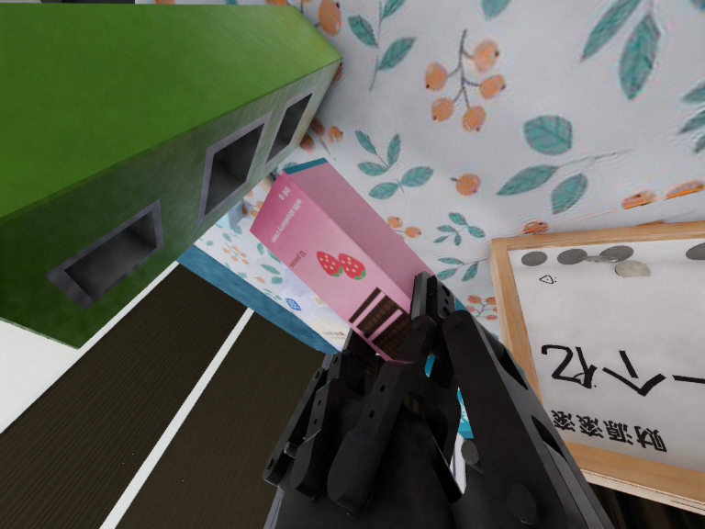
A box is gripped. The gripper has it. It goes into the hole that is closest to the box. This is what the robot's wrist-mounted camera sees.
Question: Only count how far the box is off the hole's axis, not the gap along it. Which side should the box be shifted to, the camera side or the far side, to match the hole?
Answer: The far side, 5.0 mm.
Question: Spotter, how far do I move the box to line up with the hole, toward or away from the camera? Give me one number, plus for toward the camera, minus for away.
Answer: -5.0 mm
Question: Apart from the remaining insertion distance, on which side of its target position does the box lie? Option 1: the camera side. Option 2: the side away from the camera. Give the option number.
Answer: 1
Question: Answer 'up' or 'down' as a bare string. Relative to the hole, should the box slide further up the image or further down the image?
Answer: down
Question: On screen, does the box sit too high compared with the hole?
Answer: Yes
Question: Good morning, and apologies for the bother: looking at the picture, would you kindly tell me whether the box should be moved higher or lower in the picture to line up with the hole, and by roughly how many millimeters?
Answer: Lower, by 8.4 mm
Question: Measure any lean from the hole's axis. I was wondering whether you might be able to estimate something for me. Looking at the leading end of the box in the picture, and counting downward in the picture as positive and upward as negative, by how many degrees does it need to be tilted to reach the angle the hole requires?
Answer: +9°
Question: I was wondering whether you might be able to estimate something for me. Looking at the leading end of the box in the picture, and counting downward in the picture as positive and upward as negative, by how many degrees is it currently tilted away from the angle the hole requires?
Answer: -9°
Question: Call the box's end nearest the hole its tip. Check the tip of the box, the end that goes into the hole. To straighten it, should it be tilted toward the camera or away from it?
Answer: Toward the camera
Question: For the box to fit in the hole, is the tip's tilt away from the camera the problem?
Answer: Yes
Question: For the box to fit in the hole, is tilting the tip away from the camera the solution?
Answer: No
